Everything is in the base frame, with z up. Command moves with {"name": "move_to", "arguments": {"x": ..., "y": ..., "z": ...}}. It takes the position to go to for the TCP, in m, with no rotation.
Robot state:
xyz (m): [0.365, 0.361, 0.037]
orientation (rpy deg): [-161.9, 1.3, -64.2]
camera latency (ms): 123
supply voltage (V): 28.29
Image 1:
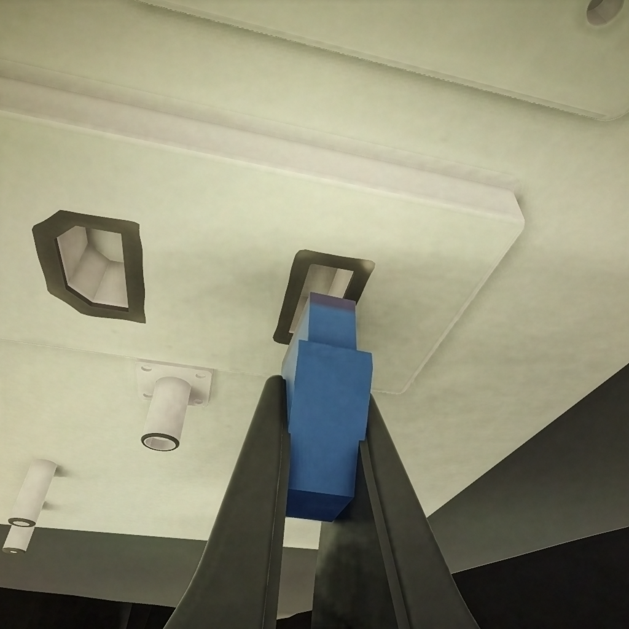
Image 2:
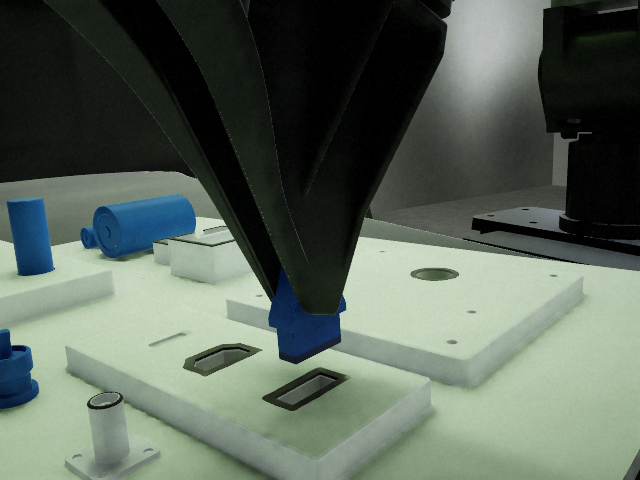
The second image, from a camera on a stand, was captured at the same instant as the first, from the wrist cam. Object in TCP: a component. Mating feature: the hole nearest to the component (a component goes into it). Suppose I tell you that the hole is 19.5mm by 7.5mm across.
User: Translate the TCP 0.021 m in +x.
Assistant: {"name": "move_to", "arguments": {"x": 0.386, "y": 0.361, "z": 0.037}}
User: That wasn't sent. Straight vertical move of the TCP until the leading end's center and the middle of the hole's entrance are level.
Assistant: {"name": "move_to", "arguments": {"x": 0.365, "y": 0.361, "z": 0.028}}
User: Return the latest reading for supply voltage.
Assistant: 28.29 V
